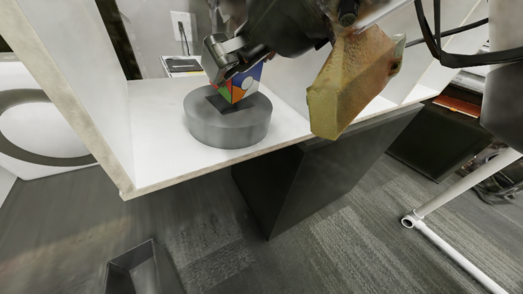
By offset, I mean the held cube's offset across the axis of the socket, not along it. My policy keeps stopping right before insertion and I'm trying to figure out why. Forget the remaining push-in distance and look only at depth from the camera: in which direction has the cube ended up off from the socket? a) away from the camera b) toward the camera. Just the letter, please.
a
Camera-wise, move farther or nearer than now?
Nearer
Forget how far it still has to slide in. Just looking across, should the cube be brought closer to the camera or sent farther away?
closer
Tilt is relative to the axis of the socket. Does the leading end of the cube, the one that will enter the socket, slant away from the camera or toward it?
away
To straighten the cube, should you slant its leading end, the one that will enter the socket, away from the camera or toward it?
toward
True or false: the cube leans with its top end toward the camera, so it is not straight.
True
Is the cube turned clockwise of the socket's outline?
No.
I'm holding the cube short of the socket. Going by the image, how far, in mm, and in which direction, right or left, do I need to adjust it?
6.2 mm, left
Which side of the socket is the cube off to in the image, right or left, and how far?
Right, 6.2 mm
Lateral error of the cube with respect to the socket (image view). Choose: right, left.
Right
